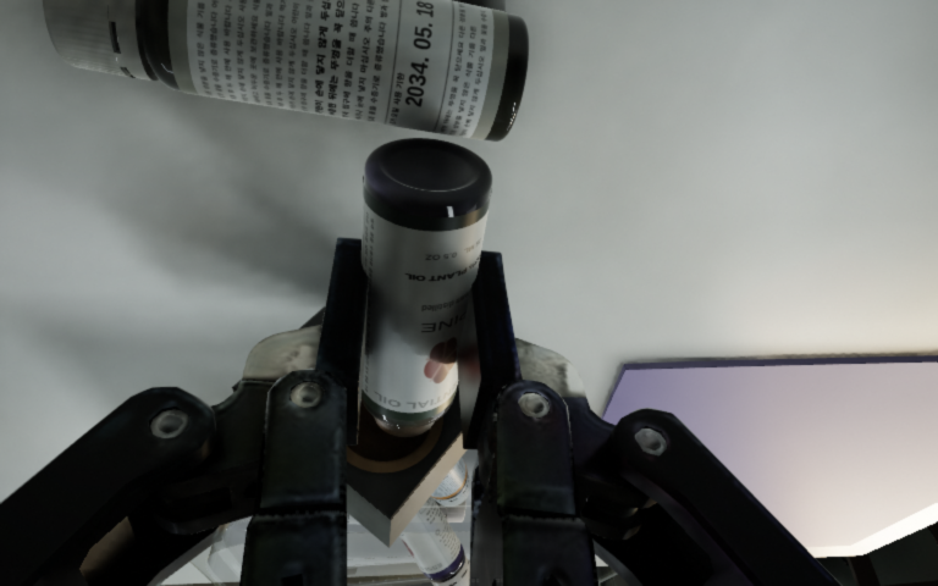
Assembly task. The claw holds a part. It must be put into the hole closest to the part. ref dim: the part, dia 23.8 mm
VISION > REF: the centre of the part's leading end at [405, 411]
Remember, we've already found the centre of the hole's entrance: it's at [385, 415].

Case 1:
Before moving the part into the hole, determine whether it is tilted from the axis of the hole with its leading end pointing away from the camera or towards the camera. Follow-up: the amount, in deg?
towards, 15 degrees
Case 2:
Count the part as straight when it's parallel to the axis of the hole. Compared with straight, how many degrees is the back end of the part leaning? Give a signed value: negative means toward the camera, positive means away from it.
+15°
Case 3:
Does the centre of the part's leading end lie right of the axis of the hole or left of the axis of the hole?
right
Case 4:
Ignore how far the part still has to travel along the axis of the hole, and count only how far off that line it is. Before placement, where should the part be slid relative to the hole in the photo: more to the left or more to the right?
It should be slid more to the left.
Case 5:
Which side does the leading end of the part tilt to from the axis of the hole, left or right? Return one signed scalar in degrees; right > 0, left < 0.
-1
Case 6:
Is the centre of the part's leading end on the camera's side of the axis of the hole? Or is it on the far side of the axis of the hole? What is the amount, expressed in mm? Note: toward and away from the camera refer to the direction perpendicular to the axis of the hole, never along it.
camera's side, 0.2 mm
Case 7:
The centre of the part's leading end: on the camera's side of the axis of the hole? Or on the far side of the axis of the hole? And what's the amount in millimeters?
camera's side, 0.2 mm
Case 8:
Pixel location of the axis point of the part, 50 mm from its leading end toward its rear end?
[421, 253]
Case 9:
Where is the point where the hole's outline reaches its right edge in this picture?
[432, 417]
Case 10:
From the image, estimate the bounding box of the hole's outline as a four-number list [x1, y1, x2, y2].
[336, 373, 432, 461]
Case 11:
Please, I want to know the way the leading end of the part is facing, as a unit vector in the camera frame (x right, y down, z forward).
[-0.13, 0.76, 0.63]
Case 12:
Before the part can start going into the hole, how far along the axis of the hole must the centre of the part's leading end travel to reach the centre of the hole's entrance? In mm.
3.5 mm
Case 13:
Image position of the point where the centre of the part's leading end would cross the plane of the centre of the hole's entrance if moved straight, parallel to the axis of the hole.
[404, 416]
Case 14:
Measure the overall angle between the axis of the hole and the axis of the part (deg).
15 degrees
